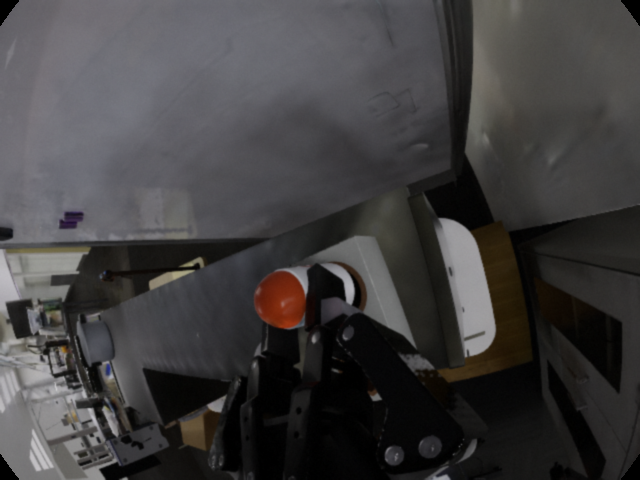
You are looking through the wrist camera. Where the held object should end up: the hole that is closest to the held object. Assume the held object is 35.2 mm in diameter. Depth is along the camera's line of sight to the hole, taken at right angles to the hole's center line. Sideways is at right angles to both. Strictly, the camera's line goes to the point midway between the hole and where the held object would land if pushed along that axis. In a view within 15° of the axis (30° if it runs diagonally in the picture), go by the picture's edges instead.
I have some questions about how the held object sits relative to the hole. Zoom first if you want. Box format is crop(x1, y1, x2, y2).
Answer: crop(210, 180, 390, 360)
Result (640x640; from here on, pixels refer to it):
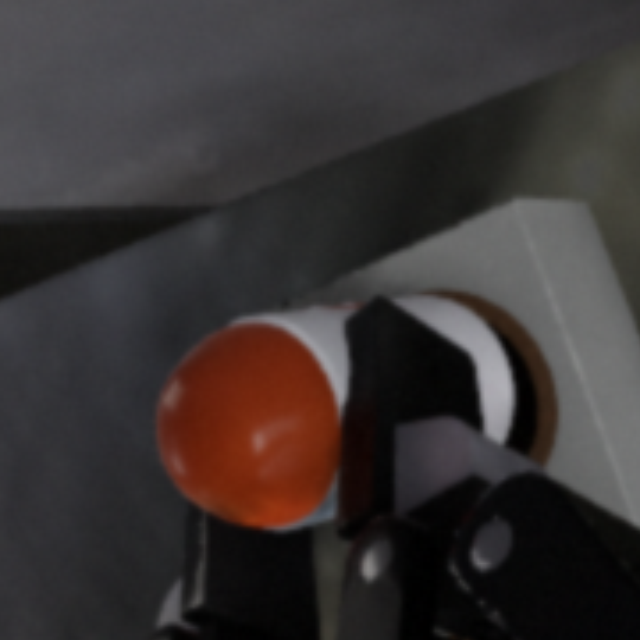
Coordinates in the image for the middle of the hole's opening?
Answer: x=445, y=407
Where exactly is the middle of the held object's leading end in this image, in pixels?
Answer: x=433, y=391
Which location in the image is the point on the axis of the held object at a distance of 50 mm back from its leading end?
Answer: x=241, y=428
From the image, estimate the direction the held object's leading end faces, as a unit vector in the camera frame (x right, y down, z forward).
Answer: [0.57, 0.05, 0.82]
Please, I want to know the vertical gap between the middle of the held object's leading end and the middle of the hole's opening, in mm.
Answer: 3.3 mm
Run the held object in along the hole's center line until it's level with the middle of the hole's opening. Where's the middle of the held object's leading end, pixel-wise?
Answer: x=441, y=388
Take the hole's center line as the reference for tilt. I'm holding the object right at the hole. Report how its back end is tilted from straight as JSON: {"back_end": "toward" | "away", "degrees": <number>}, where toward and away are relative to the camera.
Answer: {"back_end": "away", "degrees": 5.1}
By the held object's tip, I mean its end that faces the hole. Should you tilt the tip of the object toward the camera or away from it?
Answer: away
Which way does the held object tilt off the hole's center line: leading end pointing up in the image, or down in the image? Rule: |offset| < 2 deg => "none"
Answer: down
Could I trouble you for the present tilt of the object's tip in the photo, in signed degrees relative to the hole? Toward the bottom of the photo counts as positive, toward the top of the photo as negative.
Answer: +4.9°
